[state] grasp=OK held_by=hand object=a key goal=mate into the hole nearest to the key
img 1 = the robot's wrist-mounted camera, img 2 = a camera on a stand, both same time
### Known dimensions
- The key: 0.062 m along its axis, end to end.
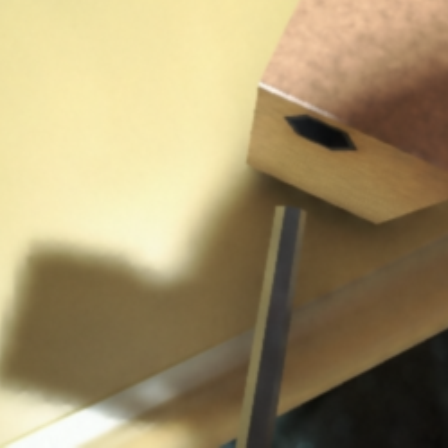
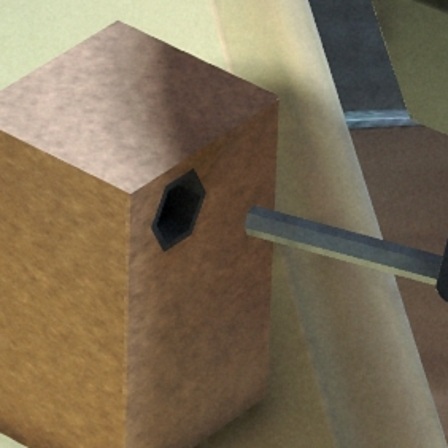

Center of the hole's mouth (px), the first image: [320, 133]
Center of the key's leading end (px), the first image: [291, 209]
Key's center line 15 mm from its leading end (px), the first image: [273, 321]
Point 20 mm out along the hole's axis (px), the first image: [267, 253]
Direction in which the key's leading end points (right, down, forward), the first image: [0.18, -0.92, 0.34]
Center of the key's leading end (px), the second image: [250, 219]
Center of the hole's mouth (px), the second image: [178, 210]
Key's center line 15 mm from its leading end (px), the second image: [343, 245]
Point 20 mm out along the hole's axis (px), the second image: [283, 262]
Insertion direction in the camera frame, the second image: [-0.77, -0.39, 0.51]
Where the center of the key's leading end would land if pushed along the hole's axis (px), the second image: [180, 185]
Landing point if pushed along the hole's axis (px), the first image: [327, 127]
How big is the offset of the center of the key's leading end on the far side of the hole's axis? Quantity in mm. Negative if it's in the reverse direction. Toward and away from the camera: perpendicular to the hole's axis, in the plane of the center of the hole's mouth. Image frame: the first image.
-4.2
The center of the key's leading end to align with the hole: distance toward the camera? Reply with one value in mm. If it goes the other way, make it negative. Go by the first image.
-4.2
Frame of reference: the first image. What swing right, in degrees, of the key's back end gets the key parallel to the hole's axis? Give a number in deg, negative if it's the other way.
-14.2
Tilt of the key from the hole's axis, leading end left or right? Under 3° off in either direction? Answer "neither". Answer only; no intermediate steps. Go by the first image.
Left
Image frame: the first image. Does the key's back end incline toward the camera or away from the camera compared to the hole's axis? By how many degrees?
0.7° toward
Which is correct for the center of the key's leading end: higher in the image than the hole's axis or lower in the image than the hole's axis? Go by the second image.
Higher
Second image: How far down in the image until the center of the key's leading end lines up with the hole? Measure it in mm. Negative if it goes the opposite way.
3.4
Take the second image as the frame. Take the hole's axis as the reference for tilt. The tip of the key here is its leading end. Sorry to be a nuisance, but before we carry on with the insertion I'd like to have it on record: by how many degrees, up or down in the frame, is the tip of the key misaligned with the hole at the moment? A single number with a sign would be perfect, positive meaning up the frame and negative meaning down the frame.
-10.3°
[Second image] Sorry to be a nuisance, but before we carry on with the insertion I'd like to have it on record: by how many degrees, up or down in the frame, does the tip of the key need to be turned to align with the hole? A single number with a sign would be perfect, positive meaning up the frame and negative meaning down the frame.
+10.3°
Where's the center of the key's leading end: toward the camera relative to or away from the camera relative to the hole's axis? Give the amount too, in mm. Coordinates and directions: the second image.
2.6 mm toward
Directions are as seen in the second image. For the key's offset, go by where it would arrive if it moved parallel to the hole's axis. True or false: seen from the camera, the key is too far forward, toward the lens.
True
